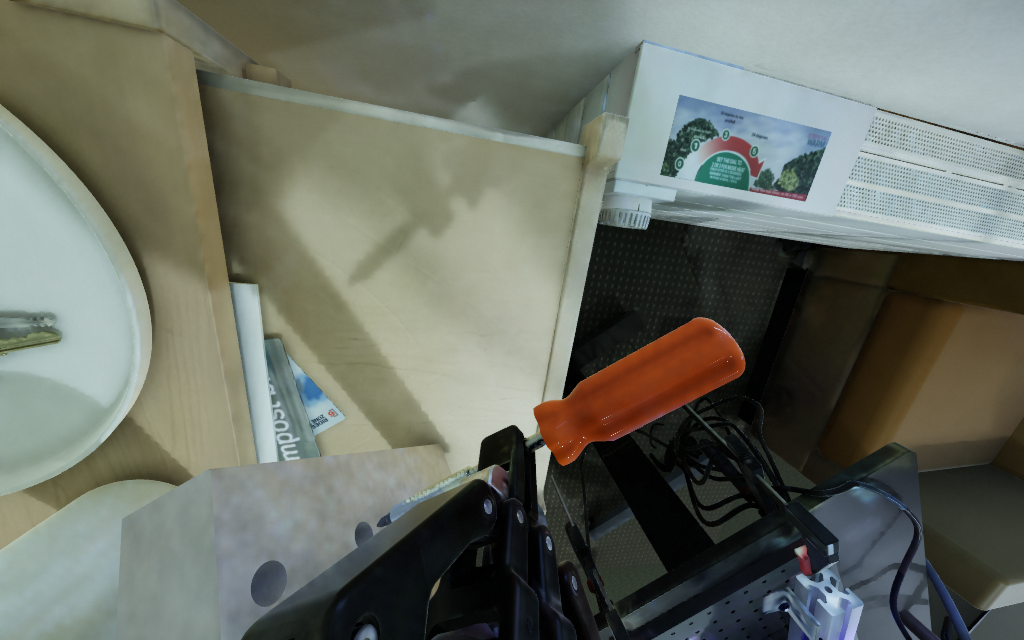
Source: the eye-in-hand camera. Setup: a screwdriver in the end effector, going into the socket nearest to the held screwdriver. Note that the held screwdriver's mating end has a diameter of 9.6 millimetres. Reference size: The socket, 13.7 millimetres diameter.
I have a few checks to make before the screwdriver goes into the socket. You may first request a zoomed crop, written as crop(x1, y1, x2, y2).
crop(320, 460, 420, 560)
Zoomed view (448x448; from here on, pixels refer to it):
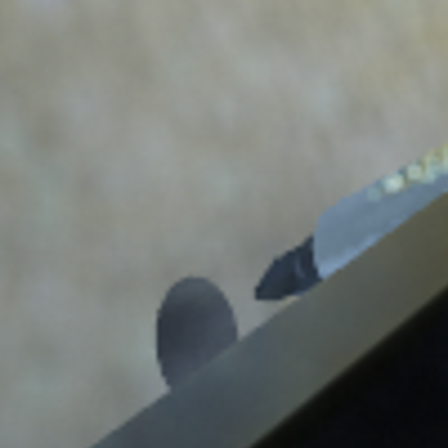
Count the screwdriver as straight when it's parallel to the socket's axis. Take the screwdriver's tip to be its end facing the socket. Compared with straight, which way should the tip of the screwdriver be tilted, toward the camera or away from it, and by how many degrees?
Toward the camera, 8°
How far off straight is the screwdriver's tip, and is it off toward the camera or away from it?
8°, away from the camera
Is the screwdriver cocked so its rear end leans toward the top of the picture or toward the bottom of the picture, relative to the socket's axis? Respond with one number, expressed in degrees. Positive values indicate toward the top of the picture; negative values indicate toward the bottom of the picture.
-1
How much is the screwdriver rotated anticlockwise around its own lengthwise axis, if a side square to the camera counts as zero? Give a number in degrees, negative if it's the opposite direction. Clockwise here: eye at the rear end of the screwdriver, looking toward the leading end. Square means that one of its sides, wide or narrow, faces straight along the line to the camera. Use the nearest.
-10
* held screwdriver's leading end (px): (256, 294)
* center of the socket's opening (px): (198, 340)
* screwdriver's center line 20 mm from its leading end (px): (392, 223)
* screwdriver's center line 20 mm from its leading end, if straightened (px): (404, 211)
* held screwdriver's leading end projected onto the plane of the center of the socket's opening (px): (194, 330)
